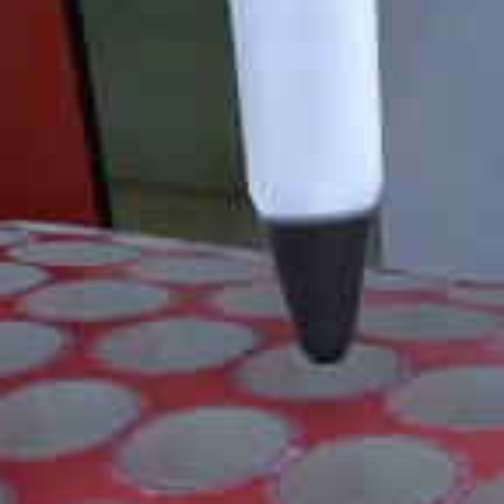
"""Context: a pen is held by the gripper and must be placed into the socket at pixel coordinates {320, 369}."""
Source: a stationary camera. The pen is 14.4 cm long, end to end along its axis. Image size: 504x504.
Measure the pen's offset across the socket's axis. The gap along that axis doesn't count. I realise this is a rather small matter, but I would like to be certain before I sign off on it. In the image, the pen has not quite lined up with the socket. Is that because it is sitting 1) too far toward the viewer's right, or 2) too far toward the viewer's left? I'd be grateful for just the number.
1

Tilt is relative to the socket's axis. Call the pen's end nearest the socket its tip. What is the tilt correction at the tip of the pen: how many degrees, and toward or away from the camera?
6° away from the camera

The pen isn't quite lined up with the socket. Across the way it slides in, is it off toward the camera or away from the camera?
toward

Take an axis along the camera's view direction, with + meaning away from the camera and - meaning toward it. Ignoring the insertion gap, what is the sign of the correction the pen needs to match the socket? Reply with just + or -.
+
